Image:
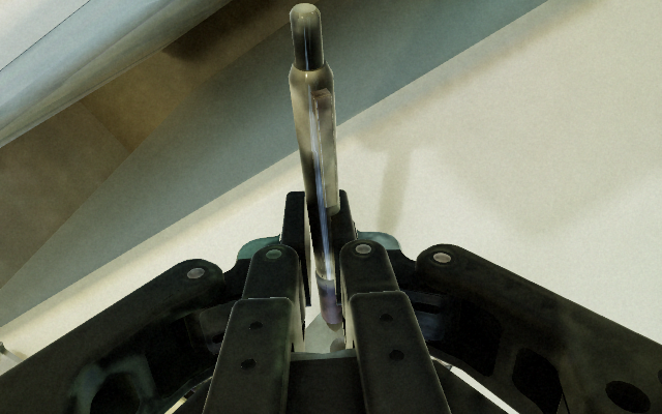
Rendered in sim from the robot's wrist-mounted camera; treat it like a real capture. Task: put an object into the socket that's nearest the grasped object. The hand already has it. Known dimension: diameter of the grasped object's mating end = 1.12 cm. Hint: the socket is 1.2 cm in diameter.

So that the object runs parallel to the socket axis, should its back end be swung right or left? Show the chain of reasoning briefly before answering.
Leading end at (335, 329)
50 mm back along its center line: (330, 266)
If it were straight, that would be at (319, 268)
The difference has a component of 10.9 px right
At about 2.75 px/mm, that's 10.9 / 2.75 = 4.0 mm
Its back end leans asin(4.0 / 50) = 5° that way, so its leading end points left
=> left
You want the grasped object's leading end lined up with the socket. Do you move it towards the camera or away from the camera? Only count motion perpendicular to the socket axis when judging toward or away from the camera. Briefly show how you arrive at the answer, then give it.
Leading end at (335, 329), socket at (342, 348)
Gap along the axis ≈ 17.9 mm
Pushed straight in, it lands at (339, 345)
Its miss has a component of 3.4 px away from the camera
Scale that way ≈ 2.0 px/mm
Offset = 3.4 / 2.0 = 1.7 mm
=> towards
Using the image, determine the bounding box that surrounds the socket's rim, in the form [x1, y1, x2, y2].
[329, 337, 354, 361]
